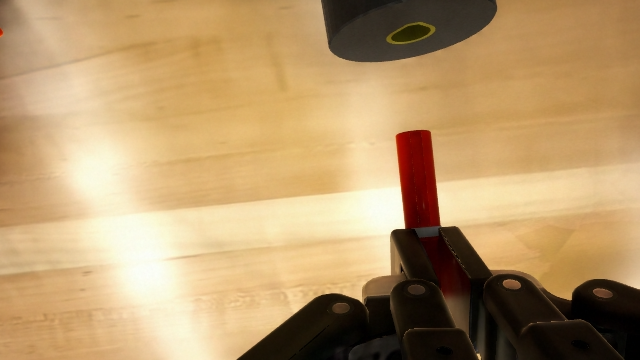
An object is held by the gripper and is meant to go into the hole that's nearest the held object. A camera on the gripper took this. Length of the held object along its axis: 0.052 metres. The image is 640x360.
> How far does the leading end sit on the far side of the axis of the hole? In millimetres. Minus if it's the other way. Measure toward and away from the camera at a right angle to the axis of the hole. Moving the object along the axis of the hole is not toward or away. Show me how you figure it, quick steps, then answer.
Leading end at [413, 132], hole at [411, 33]
Gap along the axis ≈ 32.2 mm
Pushed straight in, it lands at [396, 37]
Its miss has a component of 0.2 px further from the camera
Scale that way ≈ 1.02 px/mm
Offset = 0.2 / 1.02 = 0.2 mm
Answer: 0.2
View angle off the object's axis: 81 degrees
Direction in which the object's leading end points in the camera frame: [-0.09, -0.99, 0.09]
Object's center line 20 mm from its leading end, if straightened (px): [424, 194]
